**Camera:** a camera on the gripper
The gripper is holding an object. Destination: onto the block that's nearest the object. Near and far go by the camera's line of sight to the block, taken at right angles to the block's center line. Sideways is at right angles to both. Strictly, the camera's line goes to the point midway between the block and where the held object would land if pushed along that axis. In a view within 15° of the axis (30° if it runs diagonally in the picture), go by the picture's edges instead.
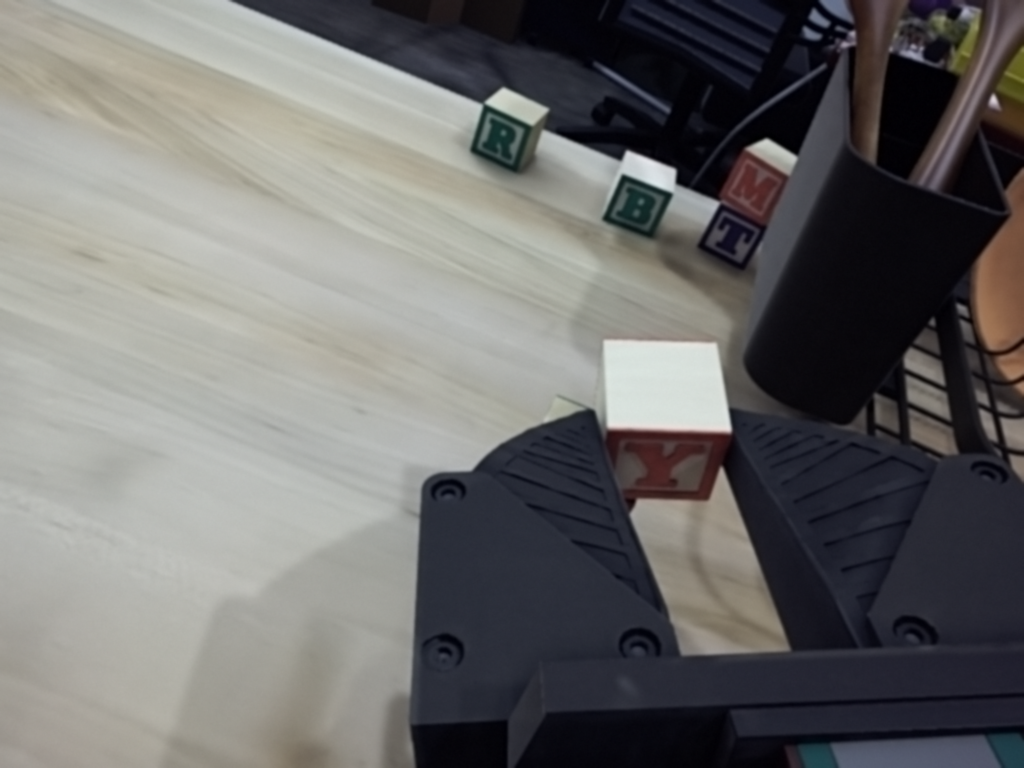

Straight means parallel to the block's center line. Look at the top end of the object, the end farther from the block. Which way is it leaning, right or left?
Left
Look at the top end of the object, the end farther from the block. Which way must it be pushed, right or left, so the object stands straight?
Right
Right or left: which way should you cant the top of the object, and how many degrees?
Right, 12 degrees
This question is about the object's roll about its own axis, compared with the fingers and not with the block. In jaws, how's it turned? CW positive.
+5°
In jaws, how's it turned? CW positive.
+5°
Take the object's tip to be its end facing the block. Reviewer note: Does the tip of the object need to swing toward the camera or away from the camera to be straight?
The tip needs to swing 14° toward the camera.
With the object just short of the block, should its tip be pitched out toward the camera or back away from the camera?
Out toward the camera
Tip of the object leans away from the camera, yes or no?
Yes
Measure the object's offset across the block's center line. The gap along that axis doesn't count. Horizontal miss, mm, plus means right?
14 mm
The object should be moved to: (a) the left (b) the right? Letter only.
a
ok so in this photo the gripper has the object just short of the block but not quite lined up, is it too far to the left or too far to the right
too far to the right
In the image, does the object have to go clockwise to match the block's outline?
Yes.
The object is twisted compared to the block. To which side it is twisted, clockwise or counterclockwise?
Counterclockwise
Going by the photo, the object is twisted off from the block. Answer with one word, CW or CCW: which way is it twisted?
CCW
